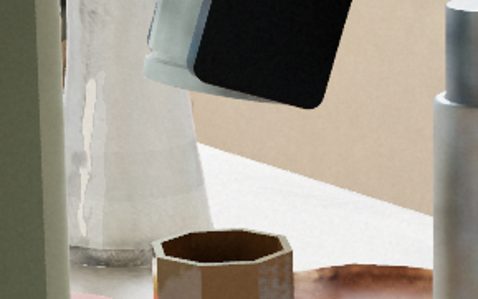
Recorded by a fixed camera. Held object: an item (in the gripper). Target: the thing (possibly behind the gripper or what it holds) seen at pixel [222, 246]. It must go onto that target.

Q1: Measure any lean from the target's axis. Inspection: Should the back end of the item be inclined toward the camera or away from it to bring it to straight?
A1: The back end should be inclined 7° toward the camera.
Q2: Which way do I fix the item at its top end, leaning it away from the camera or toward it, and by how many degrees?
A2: Toward the camera, 7°
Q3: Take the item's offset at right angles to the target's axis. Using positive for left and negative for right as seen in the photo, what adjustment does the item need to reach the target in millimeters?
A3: +2 mm
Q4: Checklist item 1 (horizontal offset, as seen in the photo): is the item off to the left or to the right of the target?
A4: Right
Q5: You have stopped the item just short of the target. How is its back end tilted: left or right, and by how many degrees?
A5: Right, 10°
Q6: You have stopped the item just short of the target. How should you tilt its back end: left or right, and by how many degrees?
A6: Left, 10°
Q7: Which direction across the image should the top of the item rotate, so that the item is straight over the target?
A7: Left
